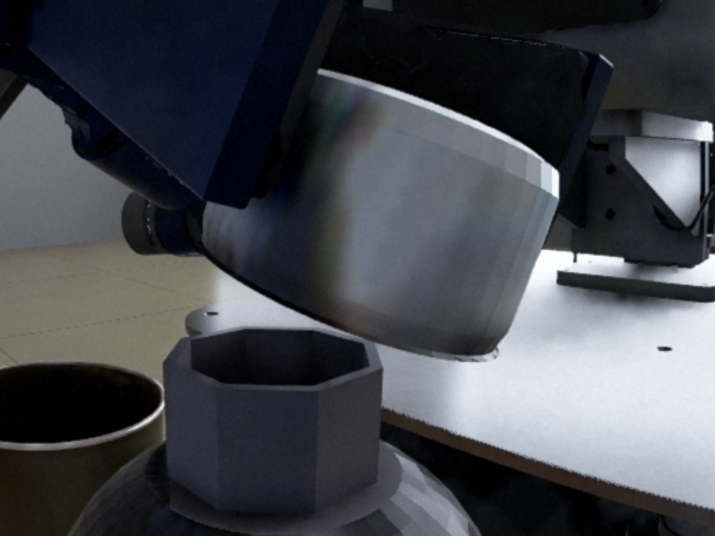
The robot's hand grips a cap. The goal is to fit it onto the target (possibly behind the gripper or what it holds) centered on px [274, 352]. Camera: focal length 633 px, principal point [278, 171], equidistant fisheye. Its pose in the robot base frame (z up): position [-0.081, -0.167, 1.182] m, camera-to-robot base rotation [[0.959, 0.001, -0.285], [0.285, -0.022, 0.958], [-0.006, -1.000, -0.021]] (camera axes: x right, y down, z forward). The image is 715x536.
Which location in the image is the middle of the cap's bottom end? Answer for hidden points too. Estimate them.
[349, 291]

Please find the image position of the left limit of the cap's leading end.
[197, 235]

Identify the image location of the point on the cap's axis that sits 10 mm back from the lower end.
[385, 196]

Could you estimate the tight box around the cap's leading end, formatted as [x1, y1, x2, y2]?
[195, 231, 497, 362]

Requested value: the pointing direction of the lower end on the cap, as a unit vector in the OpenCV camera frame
[-0.34, 0.94, 0.05]

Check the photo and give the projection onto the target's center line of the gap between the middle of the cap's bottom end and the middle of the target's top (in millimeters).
9.8

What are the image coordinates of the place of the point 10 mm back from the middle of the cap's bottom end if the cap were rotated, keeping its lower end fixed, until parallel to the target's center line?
[349, 190]

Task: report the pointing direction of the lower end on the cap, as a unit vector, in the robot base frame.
[-0.34, -0.07, -0.94]

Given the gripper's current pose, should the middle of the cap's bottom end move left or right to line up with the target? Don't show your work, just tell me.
left

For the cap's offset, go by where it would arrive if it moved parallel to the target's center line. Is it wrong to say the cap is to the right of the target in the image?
No

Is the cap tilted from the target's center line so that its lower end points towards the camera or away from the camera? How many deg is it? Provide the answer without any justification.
1° away

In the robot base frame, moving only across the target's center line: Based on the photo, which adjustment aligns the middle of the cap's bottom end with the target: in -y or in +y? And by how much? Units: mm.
8.6 mm +y

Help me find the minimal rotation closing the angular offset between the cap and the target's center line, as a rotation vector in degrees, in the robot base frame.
[4, -20, 0]

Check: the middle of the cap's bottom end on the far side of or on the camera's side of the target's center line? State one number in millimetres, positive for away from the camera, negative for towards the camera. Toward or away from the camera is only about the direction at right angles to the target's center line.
-10.9

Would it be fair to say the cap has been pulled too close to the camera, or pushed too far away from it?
pulled

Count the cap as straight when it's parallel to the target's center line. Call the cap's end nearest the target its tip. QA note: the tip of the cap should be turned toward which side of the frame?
Right

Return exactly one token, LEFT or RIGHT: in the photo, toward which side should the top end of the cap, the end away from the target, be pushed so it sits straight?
LEFT
